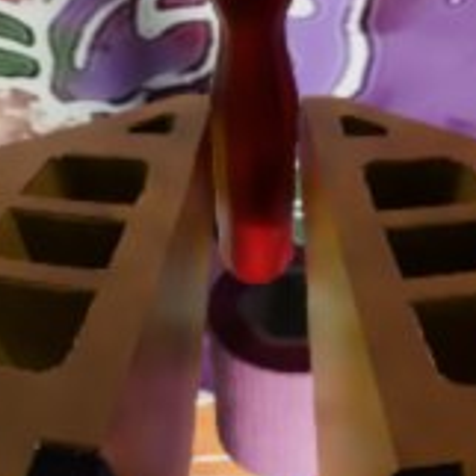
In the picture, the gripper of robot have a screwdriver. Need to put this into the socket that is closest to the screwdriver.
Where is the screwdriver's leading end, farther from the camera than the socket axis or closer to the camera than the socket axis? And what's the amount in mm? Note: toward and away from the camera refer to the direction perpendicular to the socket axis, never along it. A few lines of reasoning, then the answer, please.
Leading end at (257, 266), socket at (297, 304)
Gap along the axis ≈ 6.1 mm
Pushed straight in, it lands at (257, 290)
Its miss has a component of 13.6 px farther from the camera
Scale that way ≈ 4.63 px/mm
Offset = 13.6 / 4.63 = 2.9 mm
So: farther, 2.9 mm

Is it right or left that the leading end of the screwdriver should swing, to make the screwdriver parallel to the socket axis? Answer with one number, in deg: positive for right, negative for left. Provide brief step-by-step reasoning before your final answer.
Leading end at (257, 266)
30 mm back along its center line: (254, 128)
If it were straight, that would be at (255, 116)
The difference has a component of 0.8 px left
At about 7.8 px/mm, that's 0.8 / 7.8 = 0.1 mm
Its back end leans asin(0.1 / 30) = 0° that way
So: 0

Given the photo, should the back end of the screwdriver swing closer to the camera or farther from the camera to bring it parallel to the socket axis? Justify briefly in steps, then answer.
If it were straight, the screwdriver would be seen about 42° from end-on
It's seen about 37° from end-on
Its back end leans 42 - 37 = 5° closer to the camera, so its leading end points farther from the camera
So: farther
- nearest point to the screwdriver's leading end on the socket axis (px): (298, 280)
